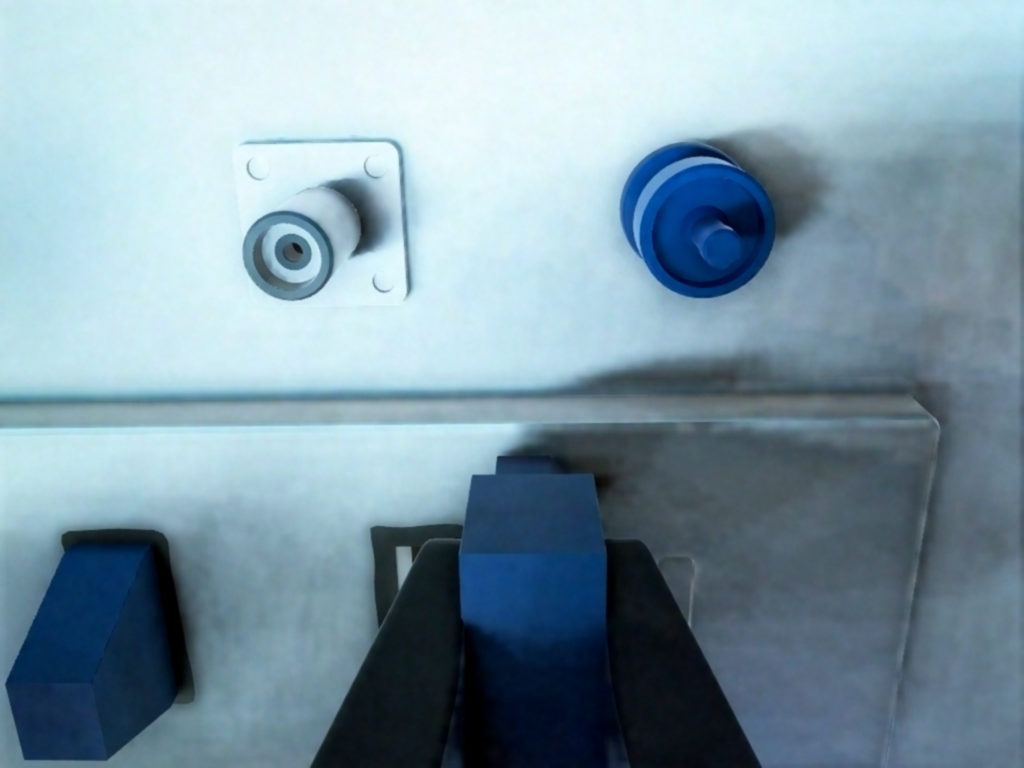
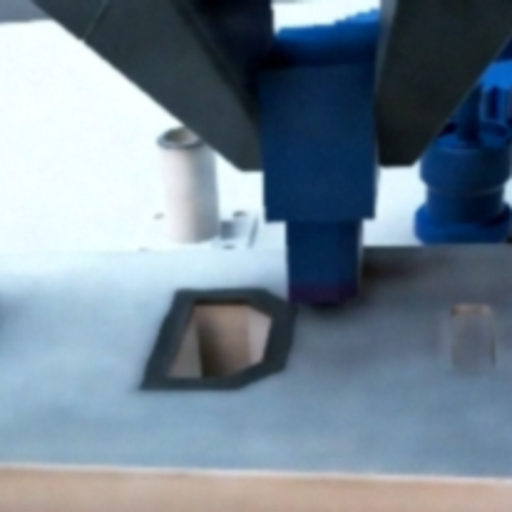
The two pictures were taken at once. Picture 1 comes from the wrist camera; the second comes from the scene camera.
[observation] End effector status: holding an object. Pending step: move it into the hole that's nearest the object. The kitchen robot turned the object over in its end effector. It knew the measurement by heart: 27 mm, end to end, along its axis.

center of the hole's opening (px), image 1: [442, 615]
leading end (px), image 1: [533, 525]
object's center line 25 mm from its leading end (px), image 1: [533, 656]
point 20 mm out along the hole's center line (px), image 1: [424, 738]
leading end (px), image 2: [327, 274]
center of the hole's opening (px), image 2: [223, 336]
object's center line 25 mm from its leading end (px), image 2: [323, 59]
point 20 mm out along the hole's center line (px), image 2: [210, 168]
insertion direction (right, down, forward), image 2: [0.13, 0.82, 0.55]
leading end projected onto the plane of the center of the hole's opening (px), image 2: [328, 284]
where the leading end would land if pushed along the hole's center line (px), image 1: [533, 519]

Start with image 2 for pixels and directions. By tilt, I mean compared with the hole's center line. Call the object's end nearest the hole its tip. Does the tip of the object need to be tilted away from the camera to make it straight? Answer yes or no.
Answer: yes

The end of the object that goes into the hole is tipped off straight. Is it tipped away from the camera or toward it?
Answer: toward

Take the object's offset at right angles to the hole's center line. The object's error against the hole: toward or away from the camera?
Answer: Away

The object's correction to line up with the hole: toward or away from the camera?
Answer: Toward

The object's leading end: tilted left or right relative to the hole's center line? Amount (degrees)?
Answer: 0°

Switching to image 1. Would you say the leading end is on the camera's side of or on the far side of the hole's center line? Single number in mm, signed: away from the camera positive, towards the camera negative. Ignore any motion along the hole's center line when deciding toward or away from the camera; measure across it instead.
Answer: -14

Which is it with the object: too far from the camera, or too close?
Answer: Too close to the camera, 14 mm.
